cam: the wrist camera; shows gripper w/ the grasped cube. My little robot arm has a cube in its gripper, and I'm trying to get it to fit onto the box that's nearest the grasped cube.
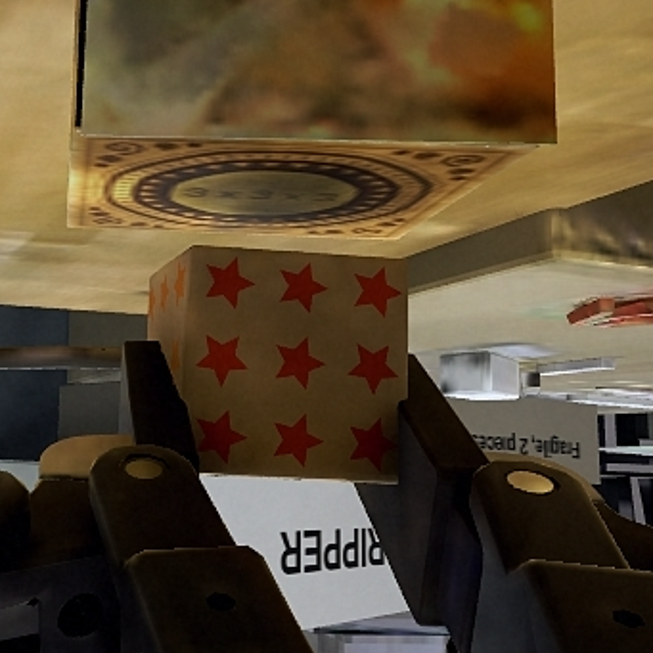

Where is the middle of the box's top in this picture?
[261, 194]
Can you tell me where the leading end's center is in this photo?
[268, 265]
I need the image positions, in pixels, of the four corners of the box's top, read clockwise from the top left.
[69, 129], [546, 145], [397, 240], [65, 228]
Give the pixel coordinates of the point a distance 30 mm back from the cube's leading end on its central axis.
[264, 474]
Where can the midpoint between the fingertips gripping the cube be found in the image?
[263, 407]
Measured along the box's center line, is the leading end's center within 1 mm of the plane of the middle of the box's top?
no
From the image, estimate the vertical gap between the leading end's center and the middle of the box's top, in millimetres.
11 mm
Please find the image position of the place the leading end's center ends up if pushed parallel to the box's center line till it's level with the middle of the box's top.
[268, 195]
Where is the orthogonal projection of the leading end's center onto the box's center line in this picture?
[261, 264]
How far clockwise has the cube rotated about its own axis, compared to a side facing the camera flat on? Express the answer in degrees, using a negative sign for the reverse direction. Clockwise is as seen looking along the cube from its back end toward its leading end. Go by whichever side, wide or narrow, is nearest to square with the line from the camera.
16
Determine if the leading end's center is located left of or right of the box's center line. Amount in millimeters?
right, 1 mm
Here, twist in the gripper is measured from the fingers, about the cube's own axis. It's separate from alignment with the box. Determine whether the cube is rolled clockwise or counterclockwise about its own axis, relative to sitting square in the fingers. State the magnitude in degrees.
clockwise, 7°
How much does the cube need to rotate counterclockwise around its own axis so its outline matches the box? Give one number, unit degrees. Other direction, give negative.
6
